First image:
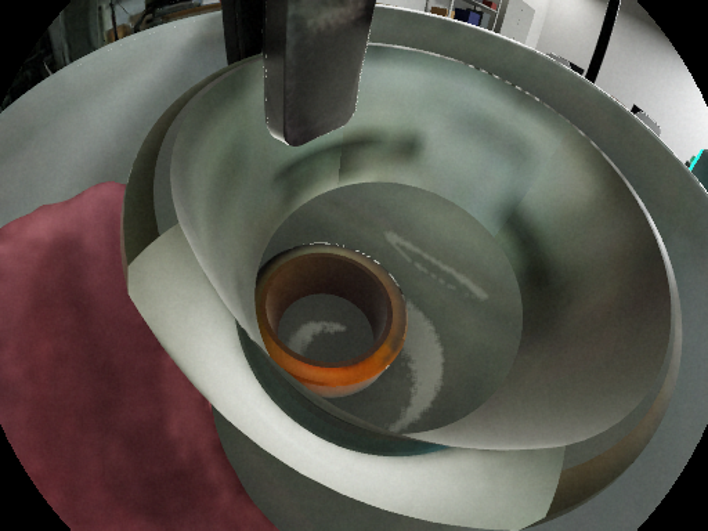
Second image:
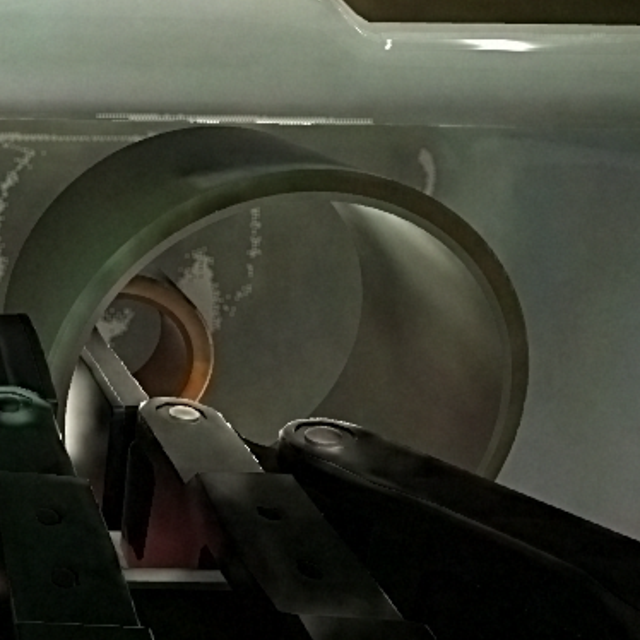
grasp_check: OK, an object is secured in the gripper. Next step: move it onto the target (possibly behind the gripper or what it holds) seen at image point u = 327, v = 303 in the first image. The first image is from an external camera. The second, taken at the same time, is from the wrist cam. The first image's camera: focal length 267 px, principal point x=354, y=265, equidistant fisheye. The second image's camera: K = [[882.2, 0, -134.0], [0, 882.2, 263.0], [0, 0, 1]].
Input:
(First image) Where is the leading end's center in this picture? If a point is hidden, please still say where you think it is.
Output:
x=405, y=278
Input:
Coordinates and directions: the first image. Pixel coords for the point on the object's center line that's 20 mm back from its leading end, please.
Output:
x=432, y=228
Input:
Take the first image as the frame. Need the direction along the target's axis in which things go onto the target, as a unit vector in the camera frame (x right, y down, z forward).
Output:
[-0.10, 0.58, 0.81]
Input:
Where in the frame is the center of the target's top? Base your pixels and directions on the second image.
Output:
x=112, y=361
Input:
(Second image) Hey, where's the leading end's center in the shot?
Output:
x=191, y=320
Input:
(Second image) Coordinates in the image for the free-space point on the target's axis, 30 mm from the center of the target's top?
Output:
x=143, y=416
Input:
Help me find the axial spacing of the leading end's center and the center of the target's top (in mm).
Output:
10.2
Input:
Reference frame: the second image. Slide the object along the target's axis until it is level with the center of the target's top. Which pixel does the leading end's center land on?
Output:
x=178, y=305
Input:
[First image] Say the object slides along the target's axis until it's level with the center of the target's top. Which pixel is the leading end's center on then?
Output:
x=396, y=297
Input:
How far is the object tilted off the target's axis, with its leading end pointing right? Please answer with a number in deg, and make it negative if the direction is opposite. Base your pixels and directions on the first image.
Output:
-2
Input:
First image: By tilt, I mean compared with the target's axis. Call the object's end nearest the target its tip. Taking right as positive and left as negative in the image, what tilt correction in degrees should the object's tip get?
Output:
2°
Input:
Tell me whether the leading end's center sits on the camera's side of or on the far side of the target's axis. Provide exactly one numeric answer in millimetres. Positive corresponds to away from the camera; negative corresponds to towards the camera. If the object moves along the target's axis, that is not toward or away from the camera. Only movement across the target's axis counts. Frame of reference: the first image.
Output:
7.7
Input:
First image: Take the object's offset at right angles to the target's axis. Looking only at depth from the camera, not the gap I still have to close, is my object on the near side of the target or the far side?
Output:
It's on the far side.
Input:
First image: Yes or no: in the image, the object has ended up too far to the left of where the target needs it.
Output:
No
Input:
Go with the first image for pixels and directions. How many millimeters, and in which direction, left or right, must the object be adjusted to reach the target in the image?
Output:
18.5 mm, left
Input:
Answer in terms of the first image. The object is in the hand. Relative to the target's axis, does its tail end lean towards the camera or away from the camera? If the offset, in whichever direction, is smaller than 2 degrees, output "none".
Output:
Towards
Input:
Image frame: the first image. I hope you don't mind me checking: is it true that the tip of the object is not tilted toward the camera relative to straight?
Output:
Yes
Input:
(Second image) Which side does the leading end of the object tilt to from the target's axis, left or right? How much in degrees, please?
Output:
3 degrees left
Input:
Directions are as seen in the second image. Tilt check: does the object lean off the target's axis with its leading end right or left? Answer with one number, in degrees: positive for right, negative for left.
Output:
-3
